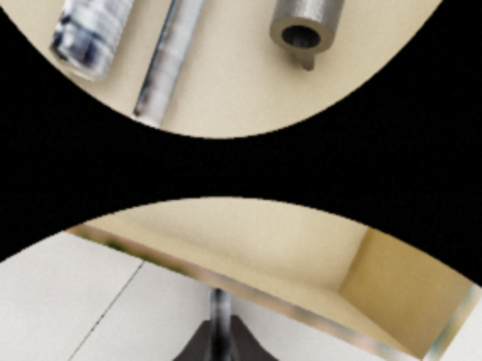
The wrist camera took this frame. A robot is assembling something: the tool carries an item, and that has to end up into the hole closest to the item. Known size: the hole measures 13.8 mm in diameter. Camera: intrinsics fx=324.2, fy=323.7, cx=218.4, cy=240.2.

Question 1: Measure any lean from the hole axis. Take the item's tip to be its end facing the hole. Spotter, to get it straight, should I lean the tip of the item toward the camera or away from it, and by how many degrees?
Toward the camera, 3°

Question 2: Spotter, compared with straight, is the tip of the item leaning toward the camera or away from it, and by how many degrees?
Away from the camera, 3°

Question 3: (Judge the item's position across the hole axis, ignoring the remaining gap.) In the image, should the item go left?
No

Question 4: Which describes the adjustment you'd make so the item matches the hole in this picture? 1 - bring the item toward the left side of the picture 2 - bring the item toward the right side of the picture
2

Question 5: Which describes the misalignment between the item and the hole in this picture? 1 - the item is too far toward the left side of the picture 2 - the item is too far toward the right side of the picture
1

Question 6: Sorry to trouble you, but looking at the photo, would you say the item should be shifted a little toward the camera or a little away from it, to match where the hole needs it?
toward

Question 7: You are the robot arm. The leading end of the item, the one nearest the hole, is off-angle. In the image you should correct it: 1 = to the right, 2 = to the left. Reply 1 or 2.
1

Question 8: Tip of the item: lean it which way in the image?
Right
